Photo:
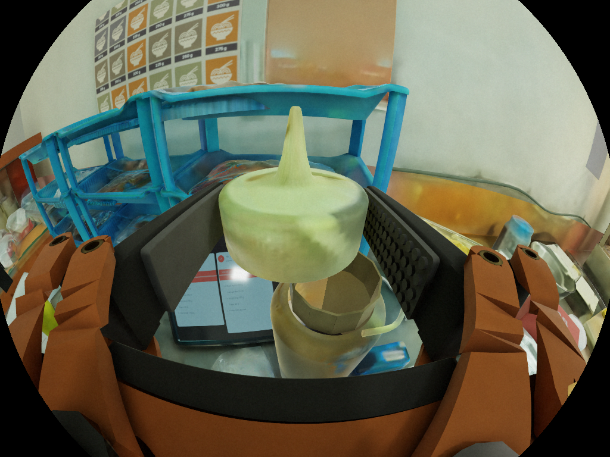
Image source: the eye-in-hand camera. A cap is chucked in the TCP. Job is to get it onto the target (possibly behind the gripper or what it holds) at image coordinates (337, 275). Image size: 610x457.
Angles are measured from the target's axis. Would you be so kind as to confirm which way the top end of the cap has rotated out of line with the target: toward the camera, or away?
Away
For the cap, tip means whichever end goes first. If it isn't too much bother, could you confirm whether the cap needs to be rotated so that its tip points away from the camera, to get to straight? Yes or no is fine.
Yes
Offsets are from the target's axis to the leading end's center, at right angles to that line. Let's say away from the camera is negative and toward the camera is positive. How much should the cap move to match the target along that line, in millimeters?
-7.4 mm
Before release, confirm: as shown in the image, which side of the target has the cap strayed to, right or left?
Left
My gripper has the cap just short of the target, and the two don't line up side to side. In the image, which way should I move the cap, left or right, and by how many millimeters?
Right, 26.4 mm
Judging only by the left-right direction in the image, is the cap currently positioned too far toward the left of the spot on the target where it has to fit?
Yes
